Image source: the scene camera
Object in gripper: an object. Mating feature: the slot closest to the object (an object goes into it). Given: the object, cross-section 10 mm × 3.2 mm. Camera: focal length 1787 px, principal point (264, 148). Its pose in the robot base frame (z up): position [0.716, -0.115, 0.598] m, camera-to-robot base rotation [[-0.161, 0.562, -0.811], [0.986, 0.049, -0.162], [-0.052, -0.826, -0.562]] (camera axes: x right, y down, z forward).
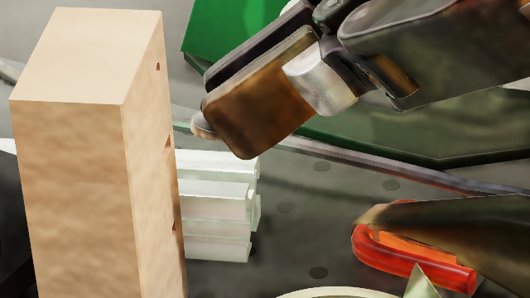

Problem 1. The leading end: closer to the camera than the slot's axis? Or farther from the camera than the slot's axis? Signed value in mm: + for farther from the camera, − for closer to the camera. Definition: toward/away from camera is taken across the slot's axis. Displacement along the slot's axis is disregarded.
-2.3
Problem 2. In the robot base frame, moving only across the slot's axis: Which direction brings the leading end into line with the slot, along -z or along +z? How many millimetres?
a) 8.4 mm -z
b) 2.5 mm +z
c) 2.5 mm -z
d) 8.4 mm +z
a
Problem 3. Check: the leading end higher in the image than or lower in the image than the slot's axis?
Higher
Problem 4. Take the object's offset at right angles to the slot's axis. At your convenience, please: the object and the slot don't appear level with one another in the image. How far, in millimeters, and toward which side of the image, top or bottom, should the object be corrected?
Toward the bottom, 8.6 mm
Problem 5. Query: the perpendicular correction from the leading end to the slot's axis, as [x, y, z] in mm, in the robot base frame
[2.9, 0.0, -8.4]
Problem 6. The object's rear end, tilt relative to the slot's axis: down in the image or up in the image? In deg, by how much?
Down, 8°
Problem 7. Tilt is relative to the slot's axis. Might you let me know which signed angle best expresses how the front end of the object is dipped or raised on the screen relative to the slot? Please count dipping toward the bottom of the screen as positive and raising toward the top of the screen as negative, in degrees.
-8°
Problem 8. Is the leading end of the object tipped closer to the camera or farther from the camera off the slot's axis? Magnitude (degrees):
Closer, 19°
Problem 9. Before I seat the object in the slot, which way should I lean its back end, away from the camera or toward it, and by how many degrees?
Toward the camera, by 19 degrees.
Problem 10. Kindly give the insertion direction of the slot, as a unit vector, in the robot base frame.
[0.00, -1.00, 0.00]
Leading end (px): (191, 122)
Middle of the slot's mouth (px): (166, 152)
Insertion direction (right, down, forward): [-0.99, -0.05, 0.16]
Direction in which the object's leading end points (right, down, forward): [-0.97, -0.18, -0.17]
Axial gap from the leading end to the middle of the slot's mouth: 7.2 mm
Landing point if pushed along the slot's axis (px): (165, 121)
